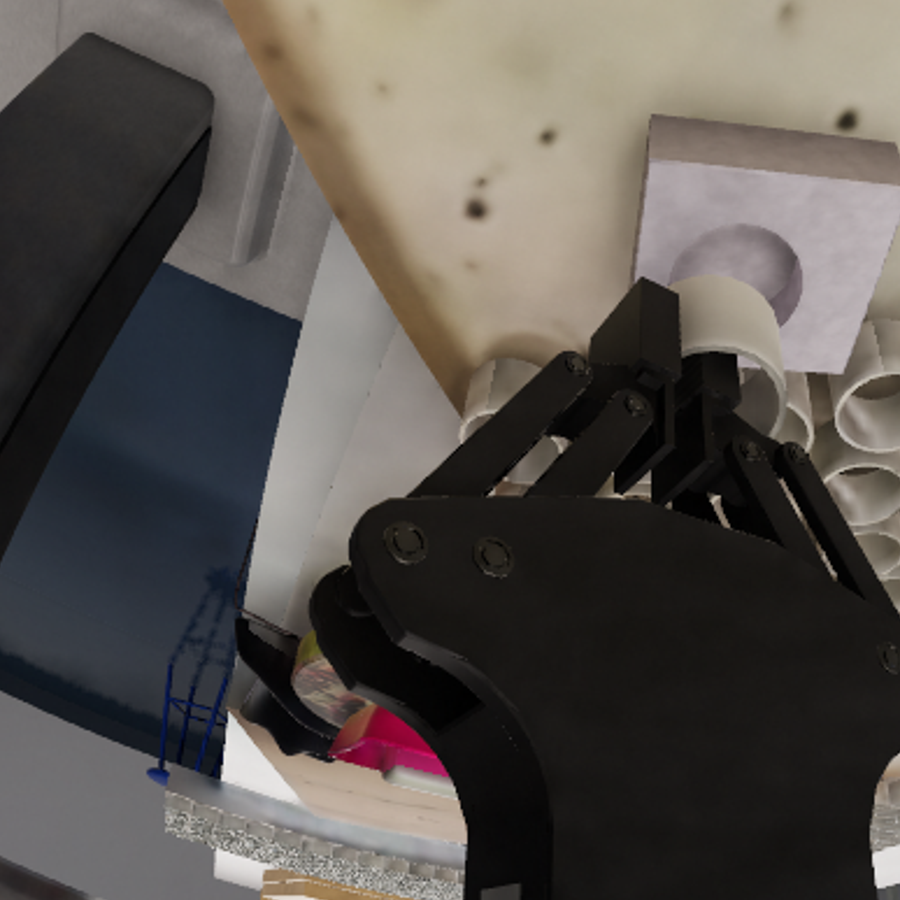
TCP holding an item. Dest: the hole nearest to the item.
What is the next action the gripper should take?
Move the item 6.4 mm right and 5.8 mm away from the camera. Then guide it straight in.
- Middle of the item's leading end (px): (706, 341)
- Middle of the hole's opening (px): (735, 288)
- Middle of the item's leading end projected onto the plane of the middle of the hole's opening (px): (704, 270)
